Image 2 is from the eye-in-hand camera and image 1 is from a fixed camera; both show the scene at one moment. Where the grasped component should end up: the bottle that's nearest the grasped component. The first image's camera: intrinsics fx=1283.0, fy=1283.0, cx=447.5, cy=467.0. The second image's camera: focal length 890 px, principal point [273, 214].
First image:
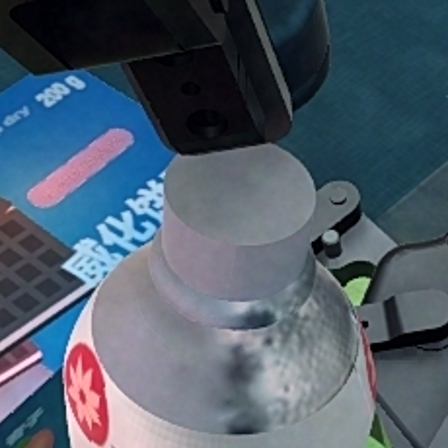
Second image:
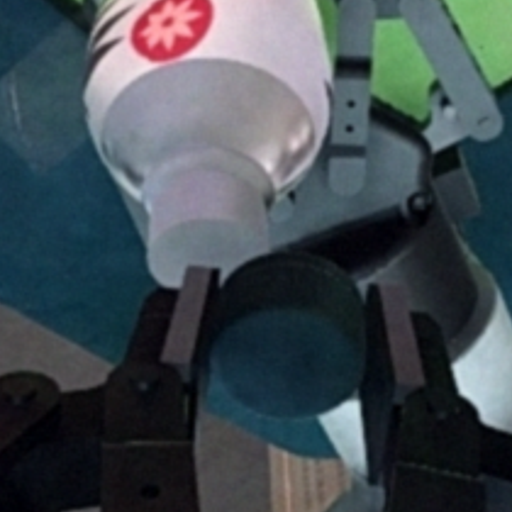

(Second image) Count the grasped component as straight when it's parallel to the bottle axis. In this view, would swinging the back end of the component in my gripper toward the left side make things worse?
Yes

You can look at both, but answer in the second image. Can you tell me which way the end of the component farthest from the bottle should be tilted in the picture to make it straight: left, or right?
Right

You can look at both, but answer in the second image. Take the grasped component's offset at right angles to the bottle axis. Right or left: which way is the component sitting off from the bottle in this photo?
right

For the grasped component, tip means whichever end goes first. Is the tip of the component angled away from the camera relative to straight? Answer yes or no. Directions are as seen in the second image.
yes

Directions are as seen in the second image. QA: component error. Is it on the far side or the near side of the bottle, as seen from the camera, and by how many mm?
Far side, 1.0 mm

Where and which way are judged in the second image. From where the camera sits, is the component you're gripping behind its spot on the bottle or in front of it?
Behind

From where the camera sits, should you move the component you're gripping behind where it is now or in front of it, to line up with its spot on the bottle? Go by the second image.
In front
